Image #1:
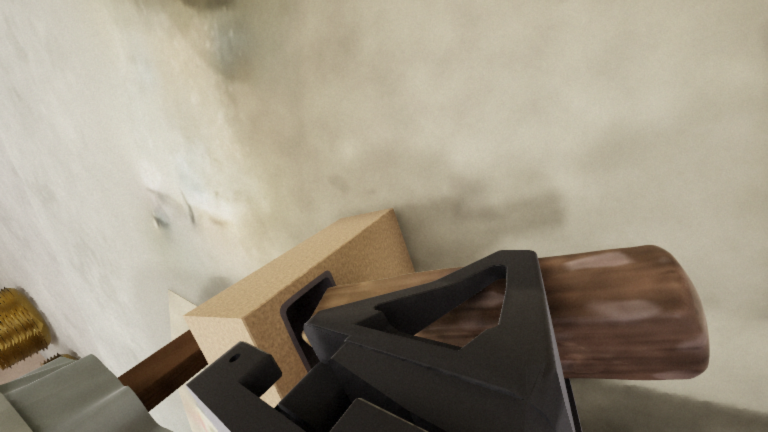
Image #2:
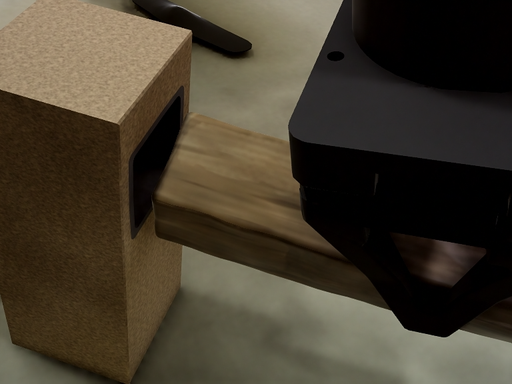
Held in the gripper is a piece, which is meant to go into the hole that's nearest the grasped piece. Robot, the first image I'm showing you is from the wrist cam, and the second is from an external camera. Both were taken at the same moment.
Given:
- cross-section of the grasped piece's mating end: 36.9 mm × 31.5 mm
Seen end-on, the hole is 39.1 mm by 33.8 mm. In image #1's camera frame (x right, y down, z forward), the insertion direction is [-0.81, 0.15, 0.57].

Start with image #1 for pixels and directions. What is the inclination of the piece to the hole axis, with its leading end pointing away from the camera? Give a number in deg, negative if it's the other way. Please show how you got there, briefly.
If it were straight, the piece would be seen about 46° from end-on
It's seen about 47° from end-on
Its back end leans 47 - 46 = 1° further from the camera, so its leading end points nearer to the camera
Answer: -1

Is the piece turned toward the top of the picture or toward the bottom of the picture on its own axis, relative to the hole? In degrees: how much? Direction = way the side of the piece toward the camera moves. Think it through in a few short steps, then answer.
Across its leading end, its midline runs from x=320, y=357 to x=344, y=307
Matched to the hole, that would run from x=315, y=351 to x=348, y=313
So it's rolled about 18° toward the bottom of the picture
Answer: 18° down

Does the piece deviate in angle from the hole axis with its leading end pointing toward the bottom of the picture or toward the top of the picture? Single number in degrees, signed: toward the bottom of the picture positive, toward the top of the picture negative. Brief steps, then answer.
Leading end at x=332, y=330
50 mm back along its center line: x=416, y=325
If it were straight, that would be at x=415, y=336
The difference has a component of 11.2 px toward the top of the picture
At about 2.42 px/mm, that's 11.2 / 2.42 = 4.6 mm
Its back end leans asin(4.6 / 50) = 5° that way, so its leading end points toward the bottom of the picture
Answer: 5

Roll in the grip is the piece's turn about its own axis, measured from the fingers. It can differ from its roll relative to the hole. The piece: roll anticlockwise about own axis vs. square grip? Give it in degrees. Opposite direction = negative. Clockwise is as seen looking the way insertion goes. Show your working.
Across its leading end, its midline runs from x=320, y=357 to x=344, y=307
Square in the fingers, that would run from x=316, y=353 to x=347, y=311
So it's rolled about 13° anticlockwise
Answer: 13

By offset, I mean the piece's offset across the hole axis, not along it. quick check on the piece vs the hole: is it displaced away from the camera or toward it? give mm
away from the camera, 2.7 mm

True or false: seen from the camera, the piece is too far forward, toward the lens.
False

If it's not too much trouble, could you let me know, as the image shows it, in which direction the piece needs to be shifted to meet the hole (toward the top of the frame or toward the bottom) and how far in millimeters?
Toward the top of the frame, 3.5 mm

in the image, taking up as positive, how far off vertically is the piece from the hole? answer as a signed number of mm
-3.5 mm
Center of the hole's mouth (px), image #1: x=321, y=323
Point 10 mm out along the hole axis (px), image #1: x=335, y=323
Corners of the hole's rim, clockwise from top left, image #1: x=283, y=310, x=327, y=274, x=352, y=333, x=314, y=376
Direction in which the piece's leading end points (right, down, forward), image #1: [-0.82, 0.23, 0.52]
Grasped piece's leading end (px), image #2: x=169, y=174
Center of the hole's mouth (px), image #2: x=157, y=161
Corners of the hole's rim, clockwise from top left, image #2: x=181, y=91, x=178, y=164, x=134, y=233, x=132, y=158
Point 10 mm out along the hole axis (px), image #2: x=184, y=169
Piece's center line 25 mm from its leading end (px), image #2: x=240, y=196
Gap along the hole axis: 6.3 mm
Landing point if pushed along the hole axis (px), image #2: x=152, y=169
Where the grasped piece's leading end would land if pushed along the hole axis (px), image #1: x=324, y=330

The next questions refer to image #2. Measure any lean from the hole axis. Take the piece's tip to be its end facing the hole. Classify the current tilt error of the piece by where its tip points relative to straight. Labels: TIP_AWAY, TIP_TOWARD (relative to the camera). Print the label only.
TIP_TOWARD

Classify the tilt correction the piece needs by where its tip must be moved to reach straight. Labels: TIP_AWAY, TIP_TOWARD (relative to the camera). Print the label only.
TIP_AWAY
